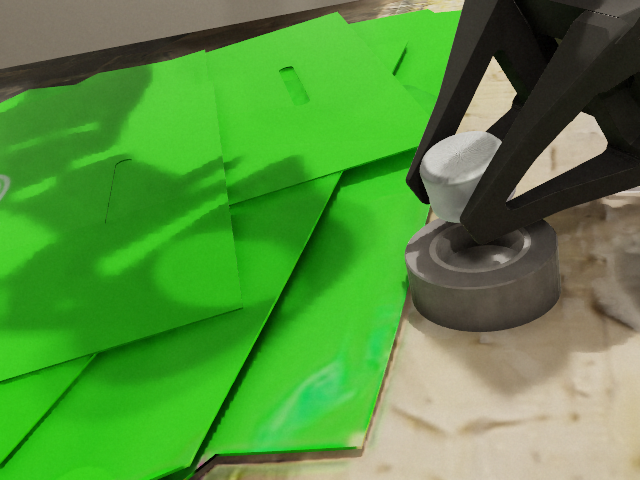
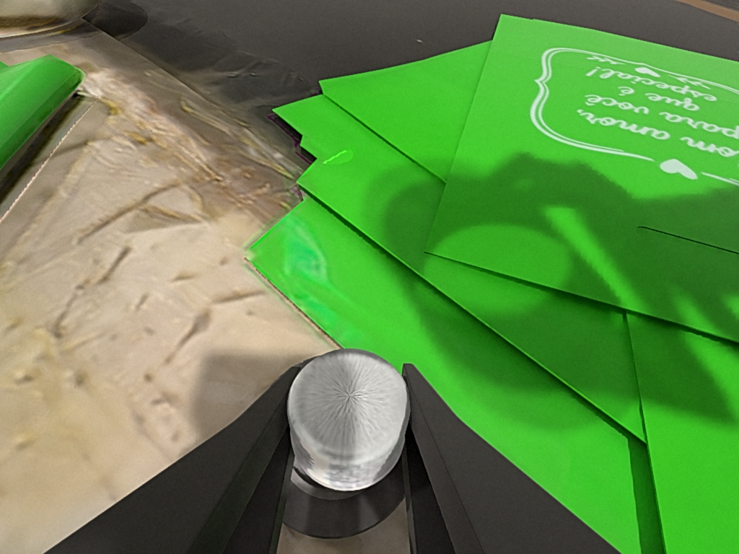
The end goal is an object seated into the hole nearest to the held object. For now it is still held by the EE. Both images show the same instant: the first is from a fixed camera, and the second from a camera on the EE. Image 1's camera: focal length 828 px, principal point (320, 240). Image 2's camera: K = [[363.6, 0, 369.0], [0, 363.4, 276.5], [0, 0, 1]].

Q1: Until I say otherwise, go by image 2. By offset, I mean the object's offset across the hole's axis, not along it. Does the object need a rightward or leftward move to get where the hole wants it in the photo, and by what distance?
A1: Leftward, 3.9 mm

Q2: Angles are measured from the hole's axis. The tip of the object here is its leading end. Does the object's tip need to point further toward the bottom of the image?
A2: No

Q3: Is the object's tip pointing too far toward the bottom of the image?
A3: Yes

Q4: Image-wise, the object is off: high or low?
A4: Low

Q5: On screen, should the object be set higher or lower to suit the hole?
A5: higher

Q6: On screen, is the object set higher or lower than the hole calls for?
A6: lower
